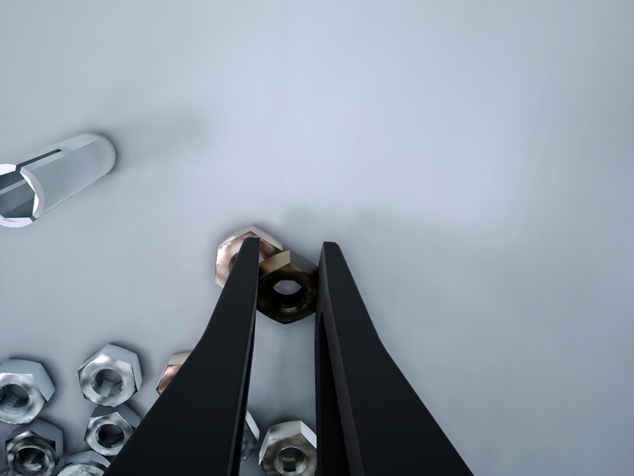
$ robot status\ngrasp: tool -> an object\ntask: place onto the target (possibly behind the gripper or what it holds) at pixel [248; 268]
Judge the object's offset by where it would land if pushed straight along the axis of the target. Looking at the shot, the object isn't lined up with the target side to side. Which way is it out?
Right
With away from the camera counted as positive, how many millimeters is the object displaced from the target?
2 mm
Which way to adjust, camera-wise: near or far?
Near.
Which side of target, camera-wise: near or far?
Far.
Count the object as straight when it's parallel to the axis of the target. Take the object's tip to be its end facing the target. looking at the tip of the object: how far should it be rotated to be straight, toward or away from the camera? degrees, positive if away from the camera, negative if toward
+12°
